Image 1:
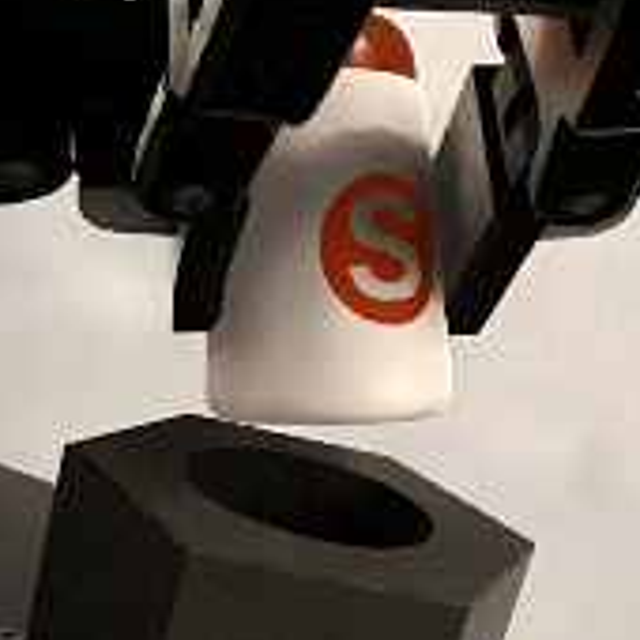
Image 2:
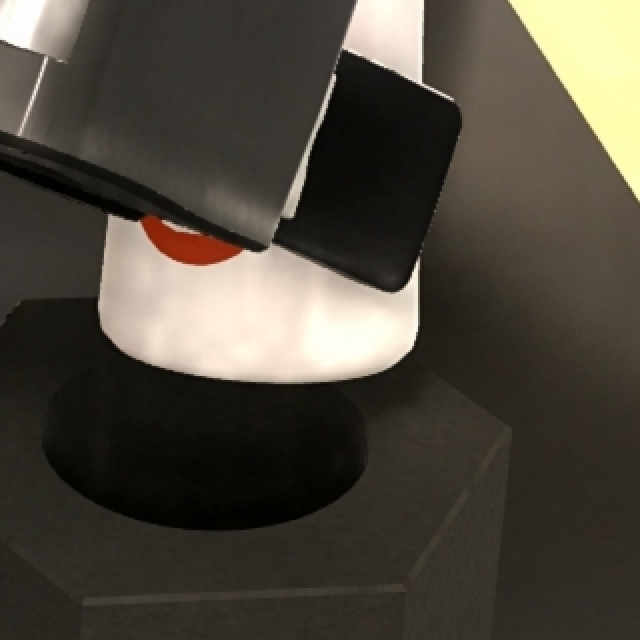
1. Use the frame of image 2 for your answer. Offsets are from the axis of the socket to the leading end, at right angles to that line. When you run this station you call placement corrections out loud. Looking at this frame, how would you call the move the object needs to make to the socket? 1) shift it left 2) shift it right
1

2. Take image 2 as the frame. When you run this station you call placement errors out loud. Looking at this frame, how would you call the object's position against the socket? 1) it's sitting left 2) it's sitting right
2

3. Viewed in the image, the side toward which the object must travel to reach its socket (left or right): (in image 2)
Left

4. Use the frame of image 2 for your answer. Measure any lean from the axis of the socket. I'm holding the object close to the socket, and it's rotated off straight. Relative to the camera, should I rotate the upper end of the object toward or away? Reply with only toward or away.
toward

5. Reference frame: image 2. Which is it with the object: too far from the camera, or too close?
Too far from the camera, 2.9 mm.

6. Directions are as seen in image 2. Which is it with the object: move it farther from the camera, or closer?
Move it closer to the camera, 2.9 mm.
